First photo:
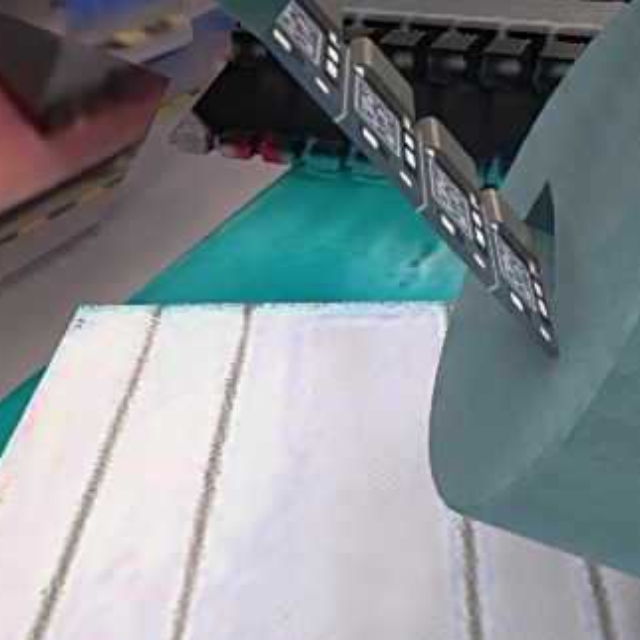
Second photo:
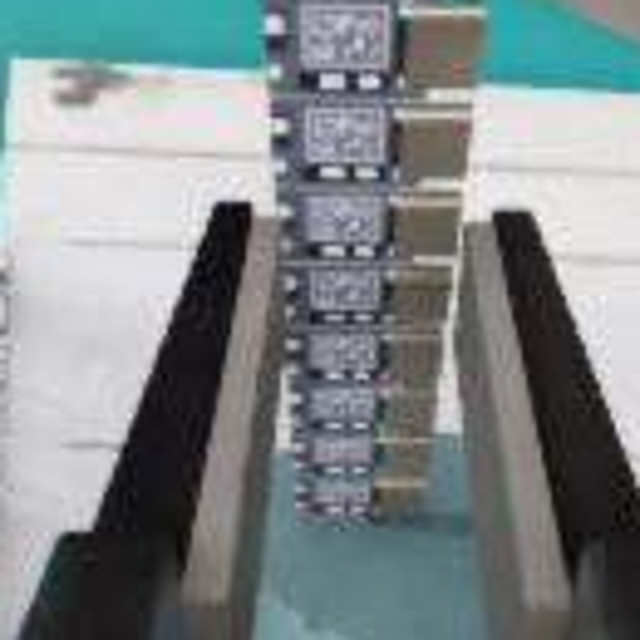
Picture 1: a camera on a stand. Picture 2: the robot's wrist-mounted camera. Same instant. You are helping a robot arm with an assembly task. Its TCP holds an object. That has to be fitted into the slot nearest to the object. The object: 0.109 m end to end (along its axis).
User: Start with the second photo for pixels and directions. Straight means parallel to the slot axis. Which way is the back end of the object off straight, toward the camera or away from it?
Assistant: Toward the camera, by 28°.
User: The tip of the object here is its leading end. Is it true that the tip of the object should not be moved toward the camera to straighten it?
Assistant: No
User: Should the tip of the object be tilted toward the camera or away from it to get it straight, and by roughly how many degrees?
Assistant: Toward the camera, 28°
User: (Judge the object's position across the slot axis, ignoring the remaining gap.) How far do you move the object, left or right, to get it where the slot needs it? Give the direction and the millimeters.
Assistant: 13.0 mm right
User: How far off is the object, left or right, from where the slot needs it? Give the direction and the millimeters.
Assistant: 13.0 mm left
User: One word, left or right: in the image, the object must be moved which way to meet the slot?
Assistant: right
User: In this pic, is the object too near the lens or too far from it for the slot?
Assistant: Too near
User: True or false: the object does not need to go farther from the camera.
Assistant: False
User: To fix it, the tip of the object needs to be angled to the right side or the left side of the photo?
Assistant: It needs to be angled to the left side.
